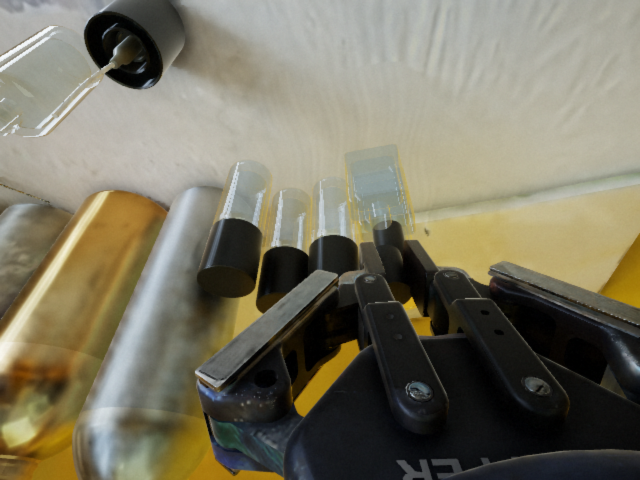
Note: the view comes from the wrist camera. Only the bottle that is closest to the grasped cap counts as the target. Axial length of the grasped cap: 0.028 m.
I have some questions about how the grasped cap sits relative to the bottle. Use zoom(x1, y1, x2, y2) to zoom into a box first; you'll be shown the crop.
zoom(300, 170, 460, 330)
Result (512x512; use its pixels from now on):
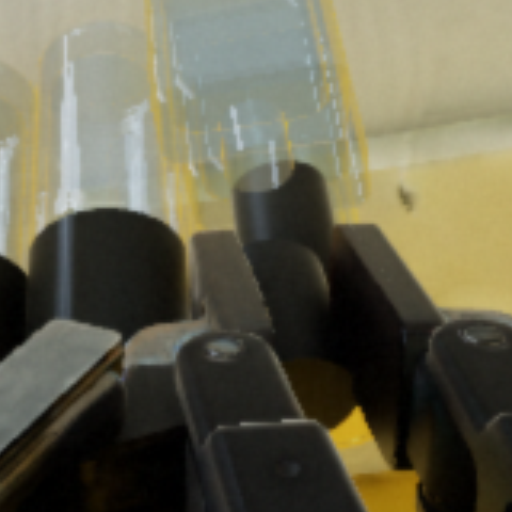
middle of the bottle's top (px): (258, 169)
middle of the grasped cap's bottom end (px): (266, 282)
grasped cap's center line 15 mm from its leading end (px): (282, 344)
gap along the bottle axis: 20.1 mm
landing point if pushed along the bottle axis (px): (254, 195)
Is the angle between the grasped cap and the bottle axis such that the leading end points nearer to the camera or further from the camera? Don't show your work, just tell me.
further
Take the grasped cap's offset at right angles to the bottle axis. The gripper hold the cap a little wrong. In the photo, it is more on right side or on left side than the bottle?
Left side
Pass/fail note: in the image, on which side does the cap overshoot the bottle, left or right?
Left
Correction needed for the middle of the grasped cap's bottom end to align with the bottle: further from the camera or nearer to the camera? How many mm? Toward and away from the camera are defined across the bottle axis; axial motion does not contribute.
nearer, 7.0 mm
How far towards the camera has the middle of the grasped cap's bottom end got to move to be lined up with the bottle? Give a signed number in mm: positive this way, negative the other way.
7.0
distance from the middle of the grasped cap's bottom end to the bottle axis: 7.1 mm
